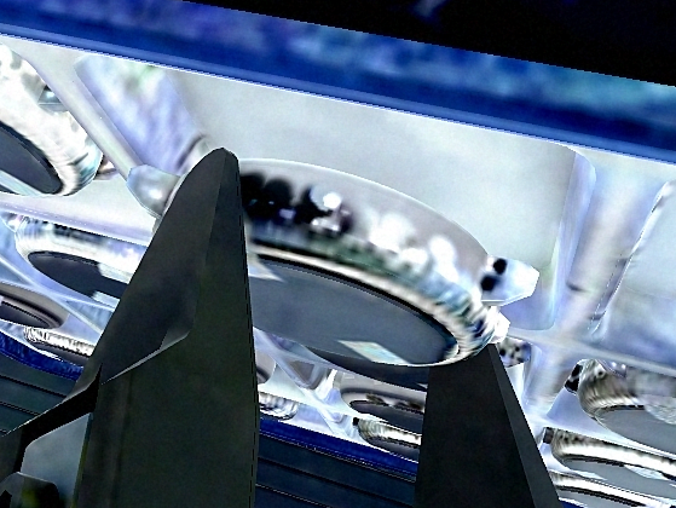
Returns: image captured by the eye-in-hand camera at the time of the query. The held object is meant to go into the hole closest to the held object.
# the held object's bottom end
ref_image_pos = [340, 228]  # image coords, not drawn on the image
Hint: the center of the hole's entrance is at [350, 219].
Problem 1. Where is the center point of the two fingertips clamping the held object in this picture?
[342, 243]
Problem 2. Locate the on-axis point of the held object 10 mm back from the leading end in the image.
[319, 298]
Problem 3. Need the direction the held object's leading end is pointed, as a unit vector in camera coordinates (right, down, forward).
[0.27, -0.90, 0.34]
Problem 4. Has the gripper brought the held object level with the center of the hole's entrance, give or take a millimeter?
Yes
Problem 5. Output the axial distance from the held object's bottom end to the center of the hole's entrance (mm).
0.8 mm
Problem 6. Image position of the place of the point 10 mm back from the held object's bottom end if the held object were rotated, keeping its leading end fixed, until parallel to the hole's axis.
[317, 298]
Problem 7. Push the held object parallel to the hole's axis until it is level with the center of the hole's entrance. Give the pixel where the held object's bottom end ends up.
[342, 223]
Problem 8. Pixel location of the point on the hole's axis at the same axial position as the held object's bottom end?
[348, 225]
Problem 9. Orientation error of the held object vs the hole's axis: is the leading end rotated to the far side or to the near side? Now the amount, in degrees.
Far side, 1°
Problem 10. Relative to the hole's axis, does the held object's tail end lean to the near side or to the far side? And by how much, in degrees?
Near side, 1°
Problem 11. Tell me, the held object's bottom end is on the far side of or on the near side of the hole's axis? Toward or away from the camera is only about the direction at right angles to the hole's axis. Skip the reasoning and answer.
Far side
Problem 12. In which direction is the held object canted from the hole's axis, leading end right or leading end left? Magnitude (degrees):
Left, 1°
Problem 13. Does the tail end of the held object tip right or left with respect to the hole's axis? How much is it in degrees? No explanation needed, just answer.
Right, 1°
